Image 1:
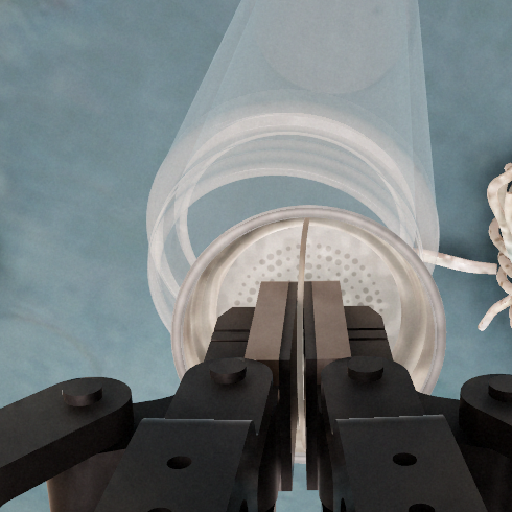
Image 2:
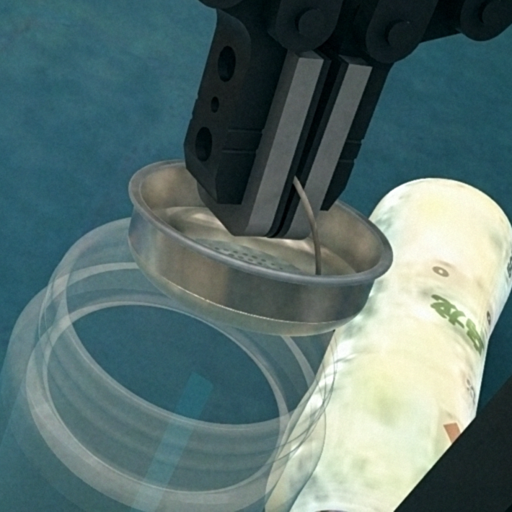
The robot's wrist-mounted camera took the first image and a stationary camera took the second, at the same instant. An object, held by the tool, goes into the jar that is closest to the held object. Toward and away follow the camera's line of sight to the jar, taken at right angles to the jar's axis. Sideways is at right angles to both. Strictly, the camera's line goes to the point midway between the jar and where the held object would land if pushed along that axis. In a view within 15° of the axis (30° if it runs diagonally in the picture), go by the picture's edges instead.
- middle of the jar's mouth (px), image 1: (283, 289)
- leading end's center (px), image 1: (309, 315)
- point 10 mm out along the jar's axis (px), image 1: (278, 317)
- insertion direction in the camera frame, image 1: [0.05, -0.58, 0.81]
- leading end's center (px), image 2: (240, 285)
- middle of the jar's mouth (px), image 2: (198, 314)
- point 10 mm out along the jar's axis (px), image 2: (214, 279)
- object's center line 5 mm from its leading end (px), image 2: (247, 262)
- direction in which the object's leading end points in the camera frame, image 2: [-0.23, 0.91, 0.35]
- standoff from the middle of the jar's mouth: 8.4 mm
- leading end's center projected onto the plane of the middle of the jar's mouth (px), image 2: (226, 314)
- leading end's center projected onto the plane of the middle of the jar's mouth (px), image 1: (312, 292)
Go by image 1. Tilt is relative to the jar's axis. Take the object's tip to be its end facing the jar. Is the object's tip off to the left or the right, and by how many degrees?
The left, 2.1°
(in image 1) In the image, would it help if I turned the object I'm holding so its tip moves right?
Yes
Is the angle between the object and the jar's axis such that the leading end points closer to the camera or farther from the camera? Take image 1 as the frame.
farther
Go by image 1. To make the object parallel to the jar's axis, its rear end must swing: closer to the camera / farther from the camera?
farther
